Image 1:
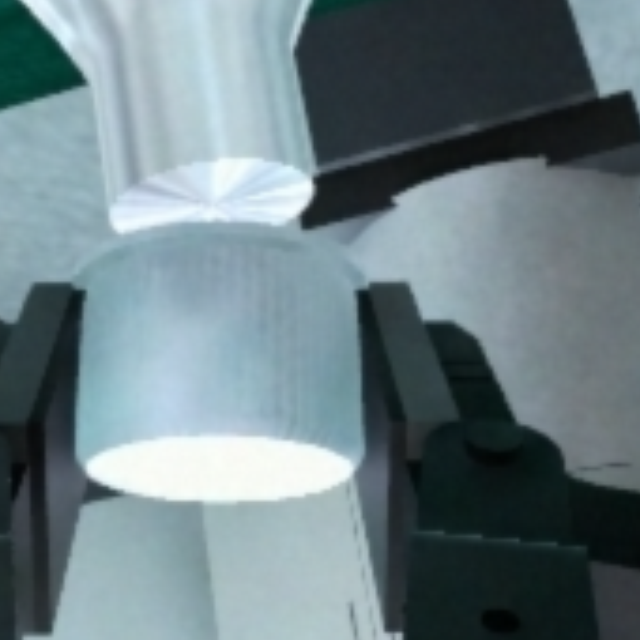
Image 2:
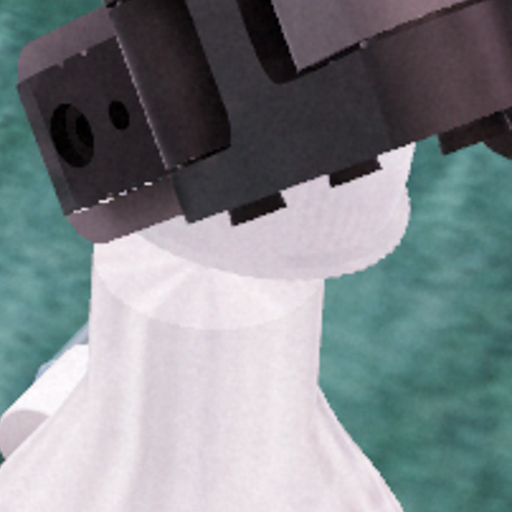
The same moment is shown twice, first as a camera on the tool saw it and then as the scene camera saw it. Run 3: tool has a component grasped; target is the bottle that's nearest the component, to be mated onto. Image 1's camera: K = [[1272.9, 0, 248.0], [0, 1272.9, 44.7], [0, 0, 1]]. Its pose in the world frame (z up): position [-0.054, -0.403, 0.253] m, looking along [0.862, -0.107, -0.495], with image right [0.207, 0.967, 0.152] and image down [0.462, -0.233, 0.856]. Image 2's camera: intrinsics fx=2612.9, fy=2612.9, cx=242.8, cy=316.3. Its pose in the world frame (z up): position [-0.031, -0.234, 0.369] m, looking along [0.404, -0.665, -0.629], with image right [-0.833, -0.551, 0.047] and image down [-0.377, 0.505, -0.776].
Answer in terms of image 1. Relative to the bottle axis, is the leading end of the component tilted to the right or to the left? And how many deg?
8.5 deg right

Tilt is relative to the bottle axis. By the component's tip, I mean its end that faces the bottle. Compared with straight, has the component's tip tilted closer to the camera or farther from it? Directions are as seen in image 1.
Farther from the camera.

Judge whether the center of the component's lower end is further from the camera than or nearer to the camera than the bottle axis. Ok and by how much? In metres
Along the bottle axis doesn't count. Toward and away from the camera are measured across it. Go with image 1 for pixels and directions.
0.0053 m nearer

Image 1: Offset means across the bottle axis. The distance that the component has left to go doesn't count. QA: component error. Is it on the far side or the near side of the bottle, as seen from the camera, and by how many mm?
Near side, 5.3 mm
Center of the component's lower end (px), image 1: (221, 280)
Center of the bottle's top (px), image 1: (212, 206)
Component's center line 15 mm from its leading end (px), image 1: (219, 407)
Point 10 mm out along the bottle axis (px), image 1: (223, 281)
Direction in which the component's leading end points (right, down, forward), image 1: [0.00, -0.85, 0.53]
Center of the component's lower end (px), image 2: (250, 189)
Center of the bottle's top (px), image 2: (209, 253)
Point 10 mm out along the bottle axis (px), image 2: (213, 181)
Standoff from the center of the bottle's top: 0.0116 m
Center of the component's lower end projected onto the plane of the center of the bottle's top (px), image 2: (245, 274)
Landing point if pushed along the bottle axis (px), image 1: (207, 190)
